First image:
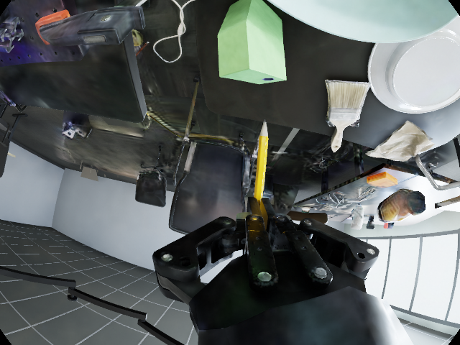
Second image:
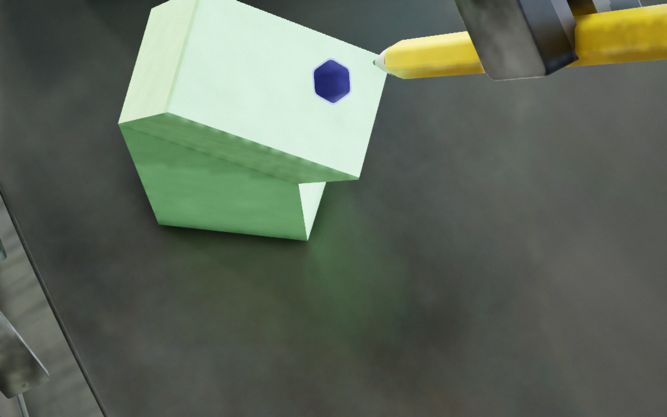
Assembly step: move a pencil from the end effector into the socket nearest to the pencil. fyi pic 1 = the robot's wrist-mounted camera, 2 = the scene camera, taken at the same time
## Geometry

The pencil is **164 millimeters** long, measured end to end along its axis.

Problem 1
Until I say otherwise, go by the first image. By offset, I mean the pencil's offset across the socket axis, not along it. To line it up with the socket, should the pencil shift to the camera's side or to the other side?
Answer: the other side

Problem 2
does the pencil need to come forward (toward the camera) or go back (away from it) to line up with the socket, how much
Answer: back, 4 mm

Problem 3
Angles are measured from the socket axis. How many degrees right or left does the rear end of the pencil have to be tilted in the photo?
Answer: 5.7° right.

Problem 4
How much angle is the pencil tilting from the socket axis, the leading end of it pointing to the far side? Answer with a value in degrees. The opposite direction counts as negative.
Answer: -0.5
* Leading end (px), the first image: (265, 119)
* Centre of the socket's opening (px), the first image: (268, 79)
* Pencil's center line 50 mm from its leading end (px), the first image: (259, 178)
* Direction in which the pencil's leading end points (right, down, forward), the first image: [0.05, -0.96, -0.29]
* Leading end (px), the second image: (374, 62)
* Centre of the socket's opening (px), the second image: (332, 81)
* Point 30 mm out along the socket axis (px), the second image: (391, 68)
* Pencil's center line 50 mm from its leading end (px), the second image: (481, 51)
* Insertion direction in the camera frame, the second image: [-0.41, 0.01, 0.91]
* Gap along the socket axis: 33 mm
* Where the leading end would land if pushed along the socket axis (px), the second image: (309, 78)
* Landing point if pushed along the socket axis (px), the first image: (263, 78)
